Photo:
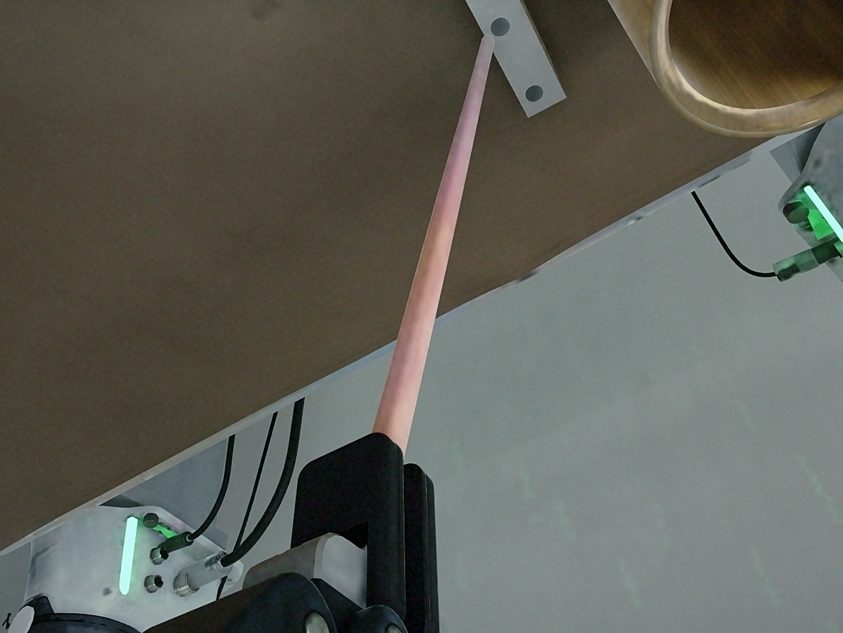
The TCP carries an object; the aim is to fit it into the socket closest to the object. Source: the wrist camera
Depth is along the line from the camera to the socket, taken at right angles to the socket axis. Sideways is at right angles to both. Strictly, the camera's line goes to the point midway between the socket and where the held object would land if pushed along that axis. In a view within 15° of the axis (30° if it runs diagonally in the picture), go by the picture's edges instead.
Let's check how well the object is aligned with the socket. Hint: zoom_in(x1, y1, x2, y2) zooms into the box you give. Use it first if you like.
zoom_in(420, 0, 530, 110)
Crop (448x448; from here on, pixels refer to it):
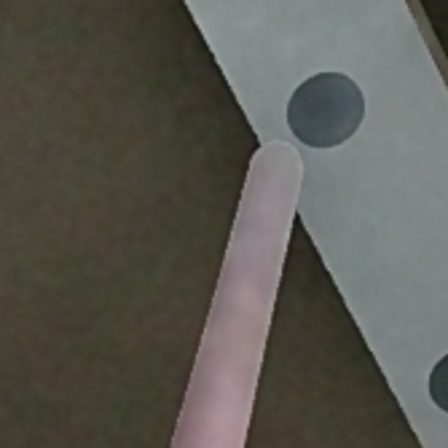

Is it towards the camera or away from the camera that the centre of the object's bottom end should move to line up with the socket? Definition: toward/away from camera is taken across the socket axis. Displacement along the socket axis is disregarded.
away

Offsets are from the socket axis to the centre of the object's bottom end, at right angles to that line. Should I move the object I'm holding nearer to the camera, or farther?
I should move it farther.

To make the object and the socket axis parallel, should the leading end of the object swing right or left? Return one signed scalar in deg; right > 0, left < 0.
-14

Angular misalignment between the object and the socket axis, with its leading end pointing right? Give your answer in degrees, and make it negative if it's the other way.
14
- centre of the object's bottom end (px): (279, 158)
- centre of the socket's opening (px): (325, 110)
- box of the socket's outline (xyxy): [286, 71, 364, 148]
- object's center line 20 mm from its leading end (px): (252, 266)
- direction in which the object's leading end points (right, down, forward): [0.18, -0.71, 0.68]
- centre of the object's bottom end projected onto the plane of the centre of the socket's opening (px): (250, 65)
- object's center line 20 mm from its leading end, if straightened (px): (311, 262)
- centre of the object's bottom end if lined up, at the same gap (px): (357, 204)
